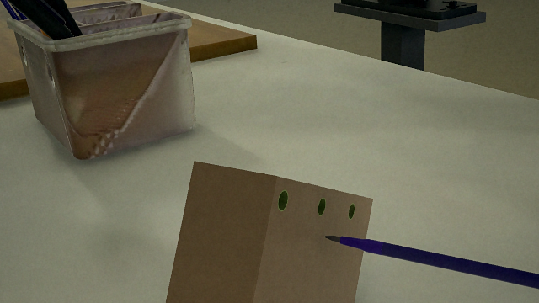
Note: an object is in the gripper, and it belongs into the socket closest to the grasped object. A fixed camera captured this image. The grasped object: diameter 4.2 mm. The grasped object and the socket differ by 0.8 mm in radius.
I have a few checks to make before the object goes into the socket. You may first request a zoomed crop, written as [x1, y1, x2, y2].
[290, 180, 410, 300]
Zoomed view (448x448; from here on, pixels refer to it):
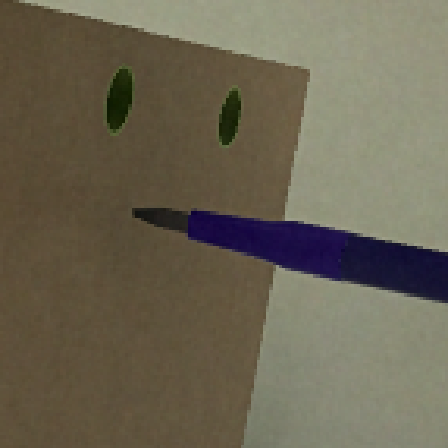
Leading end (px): (133, 212)
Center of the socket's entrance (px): (119, 99)
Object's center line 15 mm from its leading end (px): (297, 246)
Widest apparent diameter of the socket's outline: 65 px
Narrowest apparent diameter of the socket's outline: 25 px
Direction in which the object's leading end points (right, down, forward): [-0.87, -0.13, 0.47]
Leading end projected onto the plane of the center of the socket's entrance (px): (99, 204)

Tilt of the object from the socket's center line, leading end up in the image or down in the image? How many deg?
1 degree down
